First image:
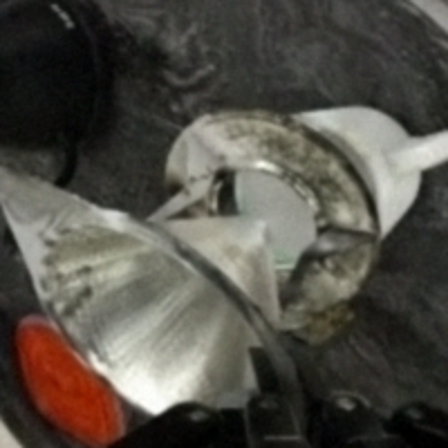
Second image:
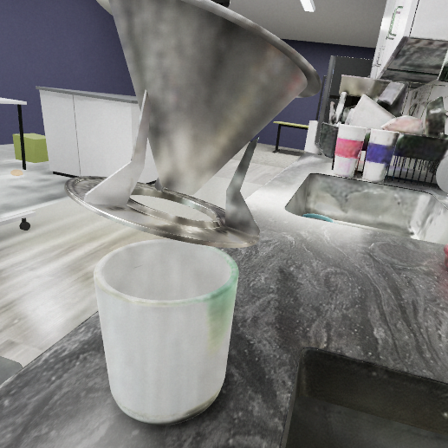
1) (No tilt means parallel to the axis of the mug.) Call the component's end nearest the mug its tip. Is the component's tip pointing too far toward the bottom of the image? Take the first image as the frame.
No
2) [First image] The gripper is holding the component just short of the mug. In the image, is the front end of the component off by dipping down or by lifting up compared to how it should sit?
up
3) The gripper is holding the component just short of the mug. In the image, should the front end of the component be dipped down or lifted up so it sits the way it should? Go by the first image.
down
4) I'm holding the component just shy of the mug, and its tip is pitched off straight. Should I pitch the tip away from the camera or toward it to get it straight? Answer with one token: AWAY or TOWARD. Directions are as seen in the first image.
AWAY
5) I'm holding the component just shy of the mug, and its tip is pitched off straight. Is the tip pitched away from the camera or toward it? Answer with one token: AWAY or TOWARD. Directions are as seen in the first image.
TOWARD
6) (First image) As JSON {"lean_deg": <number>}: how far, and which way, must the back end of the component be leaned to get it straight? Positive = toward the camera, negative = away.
{"lean_deg": 6.1}
